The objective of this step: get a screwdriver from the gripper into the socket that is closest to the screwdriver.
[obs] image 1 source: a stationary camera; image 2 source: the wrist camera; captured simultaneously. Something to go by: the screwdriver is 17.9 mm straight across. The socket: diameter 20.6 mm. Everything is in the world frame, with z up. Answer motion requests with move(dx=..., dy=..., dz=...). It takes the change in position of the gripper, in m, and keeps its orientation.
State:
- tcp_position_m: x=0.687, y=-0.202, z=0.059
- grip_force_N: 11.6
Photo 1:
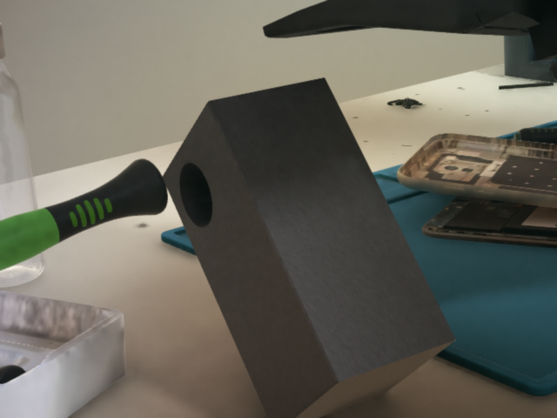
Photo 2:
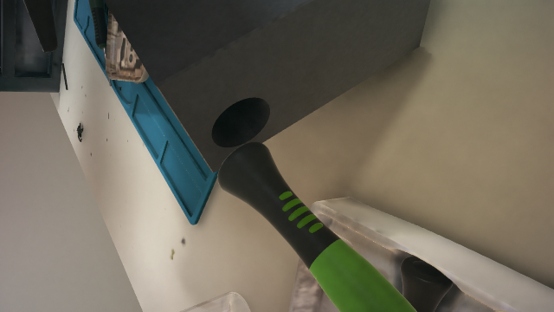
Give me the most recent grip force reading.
11.6 N
